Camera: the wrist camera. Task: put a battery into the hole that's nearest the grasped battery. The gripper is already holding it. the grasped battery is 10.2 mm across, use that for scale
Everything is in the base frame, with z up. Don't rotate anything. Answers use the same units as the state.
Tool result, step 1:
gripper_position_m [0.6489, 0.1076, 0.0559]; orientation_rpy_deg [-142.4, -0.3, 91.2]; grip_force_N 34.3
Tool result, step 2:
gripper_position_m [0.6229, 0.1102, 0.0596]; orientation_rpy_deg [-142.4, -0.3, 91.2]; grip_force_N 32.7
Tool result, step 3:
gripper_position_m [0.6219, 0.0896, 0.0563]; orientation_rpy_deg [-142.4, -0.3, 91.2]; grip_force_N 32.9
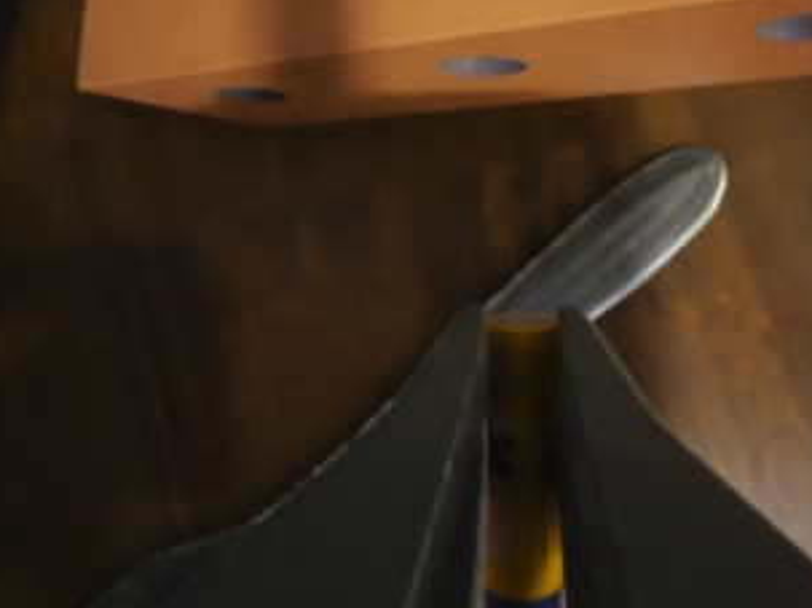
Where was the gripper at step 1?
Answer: [0.6489, 0.1076, 0.0559]
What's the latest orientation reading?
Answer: [-142.4, -0.3, 91.2]
